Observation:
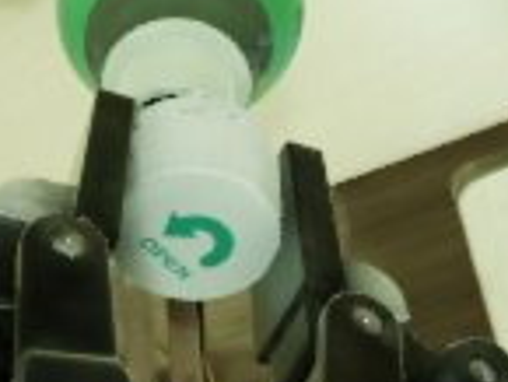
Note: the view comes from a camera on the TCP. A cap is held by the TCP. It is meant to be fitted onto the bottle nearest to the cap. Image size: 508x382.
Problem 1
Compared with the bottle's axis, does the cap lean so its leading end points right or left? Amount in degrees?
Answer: 0 degrees
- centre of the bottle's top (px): (173, 141)
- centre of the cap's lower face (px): (194, 165)
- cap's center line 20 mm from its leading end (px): (193, 238)
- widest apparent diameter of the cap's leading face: 166 px
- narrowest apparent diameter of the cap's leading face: 132 px
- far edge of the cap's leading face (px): (192, 227)
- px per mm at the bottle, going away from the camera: 4.2
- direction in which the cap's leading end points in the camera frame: [-0.04, -0.57, 0.82]
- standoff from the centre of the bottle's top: 10.6 mm
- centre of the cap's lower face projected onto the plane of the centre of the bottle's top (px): (194, 132)
